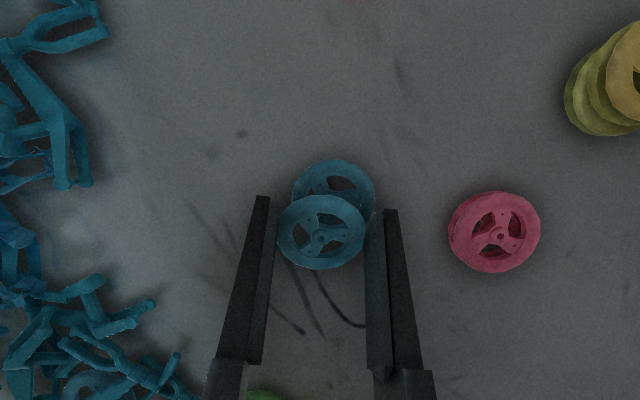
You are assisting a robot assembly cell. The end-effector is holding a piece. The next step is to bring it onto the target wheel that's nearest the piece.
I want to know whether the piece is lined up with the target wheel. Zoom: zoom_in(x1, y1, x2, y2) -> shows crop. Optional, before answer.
zoom_in(240, 110, 470, 340)
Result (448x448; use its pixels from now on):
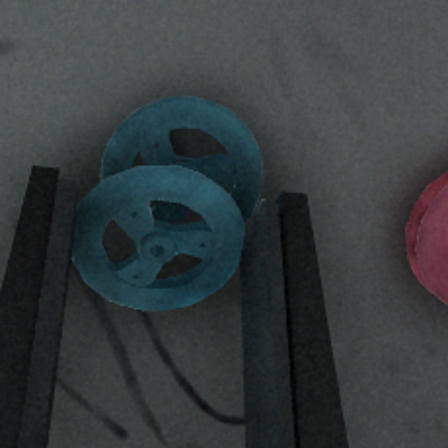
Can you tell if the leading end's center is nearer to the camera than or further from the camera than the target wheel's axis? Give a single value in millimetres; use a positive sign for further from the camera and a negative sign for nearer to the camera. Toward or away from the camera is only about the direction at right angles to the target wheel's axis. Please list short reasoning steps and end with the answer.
Leading end at (156, 233), target wheel at (183, 181)
Gap along the axis ≈ 6.6 mm
Pushed straight on, it lands at (156, 221)
Its miss has a component of 36.9 px further from the camera
Scale that way ≈ 5.13 px/mm
Offset = 36.9 / 5.13 = 7.2 mm
So: 7.2
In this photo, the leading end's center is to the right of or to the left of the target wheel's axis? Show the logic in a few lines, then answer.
Leading end at (156, 233), target wheel at (183, 181)
Gap along the axis ≈ 6.6 mm
Pushed straight on, it lands at (156, 221)
Its miss has a component of 31.0 px to the left
Scale that way ≈ 5.37 px/mm
Offset = 31.0 / 5.37 = 5.8 mm
So: Left
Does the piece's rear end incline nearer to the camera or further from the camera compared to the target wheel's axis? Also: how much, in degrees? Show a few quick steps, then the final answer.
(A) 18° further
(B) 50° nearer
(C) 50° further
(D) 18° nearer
If it were straight, the piece would be seen about 20° from end-on
It's seen about 38° from end-on
Its rear end leans 38 - 20 = 18° further from the camera, so its leading end points nearer to the camera
So: A
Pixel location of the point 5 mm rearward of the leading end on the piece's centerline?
(157, 251)
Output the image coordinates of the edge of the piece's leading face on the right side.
(241, 225)
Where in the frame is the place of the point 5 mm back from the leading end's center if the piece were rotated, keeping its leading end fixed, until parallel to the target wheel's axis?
(157, 243)
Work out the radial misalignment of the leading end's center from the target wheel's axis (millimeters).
9.2 mm
